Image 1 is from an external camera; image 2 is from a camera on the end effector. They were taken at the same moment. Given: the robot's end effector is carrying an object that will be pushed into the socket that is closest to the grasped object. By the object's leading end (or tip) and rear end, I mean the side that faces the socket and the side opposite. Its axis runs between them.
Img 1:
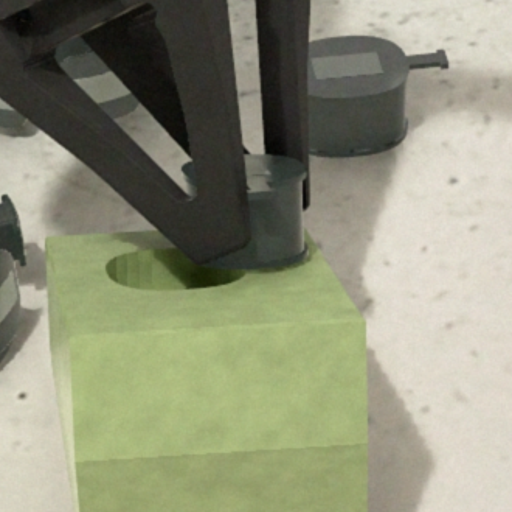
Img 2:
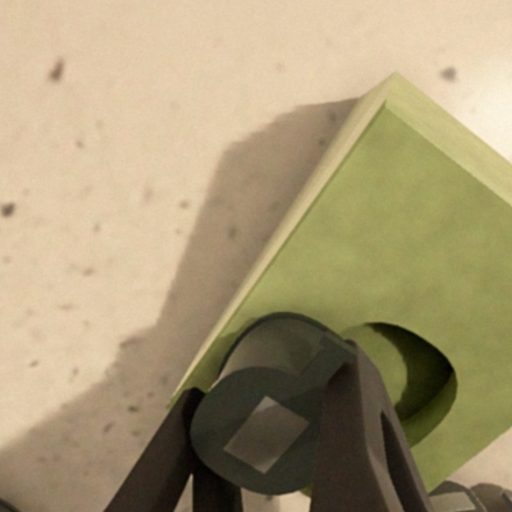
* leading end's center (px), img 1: (246, 253)
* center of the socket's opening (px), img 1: (175, 268)
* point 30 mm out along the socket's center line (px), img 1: (171, 141)
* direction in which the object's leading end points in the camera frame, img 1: [0.05, 0.97, 0.22]
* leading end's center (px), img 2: (287, 376)
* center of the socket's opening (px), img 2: (372, 395)
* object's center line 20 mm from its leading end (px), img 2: (265, 435)
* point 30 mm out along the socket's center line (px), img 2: (357, 492)
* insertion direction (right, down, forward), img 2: [0.19, -0.56, 0.80]
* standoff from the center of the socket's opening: 0 mm
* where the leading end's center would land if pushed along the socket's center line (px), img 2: (287, 375)
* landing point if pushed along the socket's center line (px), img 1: (246, 254)
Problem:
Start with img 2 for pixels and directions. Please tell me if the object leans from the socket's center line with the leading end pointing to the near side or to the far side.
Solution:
near side
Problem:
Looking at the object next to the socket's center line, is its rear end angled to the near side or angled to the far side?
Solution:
far side
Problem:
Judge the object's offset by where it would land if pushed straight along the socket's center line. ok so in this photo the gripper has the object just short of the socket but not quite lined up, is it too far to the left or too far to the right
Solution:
too far to the left
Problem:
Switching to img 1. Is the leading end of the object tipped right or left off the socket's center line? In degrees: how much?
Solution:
0 degrees
